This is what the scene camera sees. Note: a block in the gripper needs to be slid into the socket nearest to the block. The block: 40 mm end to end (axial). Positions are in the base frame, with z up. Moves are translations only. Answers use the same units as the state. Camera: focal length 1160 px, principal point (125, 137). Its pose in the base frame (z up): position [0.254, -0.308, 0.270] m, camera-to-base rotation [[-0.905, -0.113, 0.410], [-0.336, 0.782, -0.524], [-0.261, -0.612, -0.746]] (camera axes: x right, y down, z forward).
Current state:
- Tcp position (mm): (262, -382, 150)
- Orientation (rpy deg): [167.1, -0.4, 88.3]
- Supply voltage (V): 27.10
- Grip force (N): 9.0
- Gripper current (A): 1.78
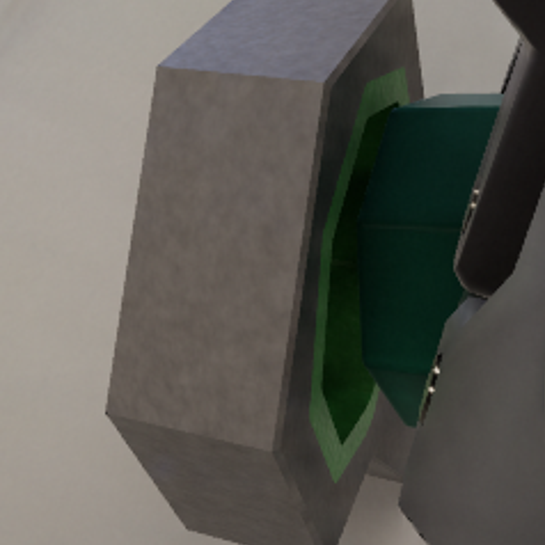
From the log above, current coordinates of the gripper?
(262, -382, 150)
